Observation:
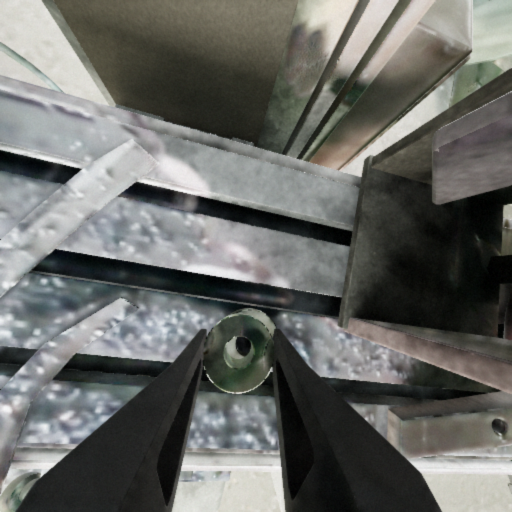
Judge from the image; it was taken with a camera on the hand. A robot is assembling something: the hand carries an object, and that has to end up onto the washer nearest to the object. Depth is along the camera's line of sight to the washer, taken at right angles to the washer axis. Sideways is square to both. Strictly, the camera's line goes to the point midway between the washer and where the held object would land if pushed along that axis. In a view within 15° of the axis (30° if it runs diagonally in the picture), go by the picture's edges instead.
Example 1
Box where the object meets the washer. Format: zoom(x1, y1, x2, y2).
zoom(160, 270, 310, 420)
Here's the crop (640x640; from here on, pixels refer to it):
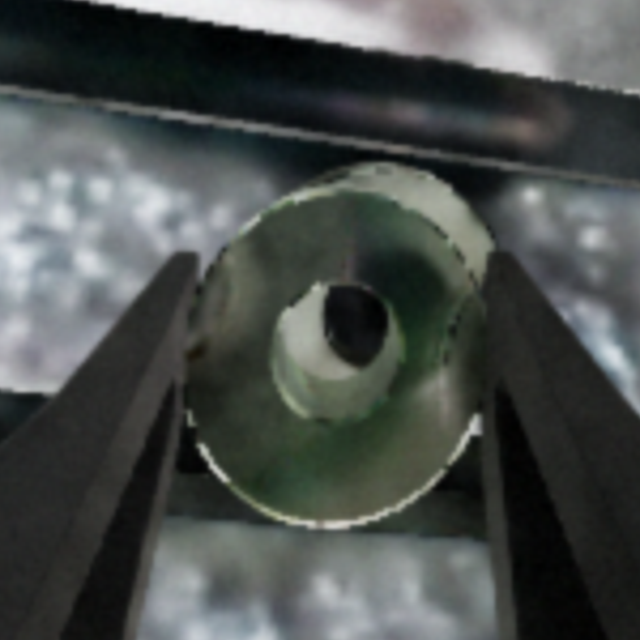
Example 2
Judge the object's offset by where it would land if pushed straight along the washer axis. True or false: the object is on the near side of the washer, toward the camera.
True
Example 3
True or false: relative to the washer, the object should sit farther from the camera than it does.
True
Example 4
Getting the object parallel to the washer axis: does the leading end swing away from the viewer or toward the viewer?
Toward
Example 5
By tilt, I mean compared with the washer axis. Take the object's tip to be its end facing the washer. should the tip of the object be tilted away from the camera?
no
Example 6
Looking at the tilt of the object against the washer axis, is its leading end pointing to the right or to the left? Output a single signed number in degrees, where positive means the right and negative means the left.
+1
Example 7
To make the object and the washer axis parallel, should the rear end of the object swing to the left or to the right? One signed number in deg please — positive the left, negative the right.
-1
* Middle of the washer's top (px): (378, 312)
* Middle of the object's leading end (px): (335, 321)
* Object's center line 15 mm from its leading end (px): (337, 341)
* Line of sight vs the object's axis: 10°
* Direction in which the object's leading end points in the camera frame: [-0.10, 0.25, 0.96]
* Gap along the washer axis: 9 mm
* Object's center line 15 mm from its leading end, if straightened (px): (346, 359)
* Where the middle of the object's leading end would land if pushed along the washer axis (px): (330, 302)
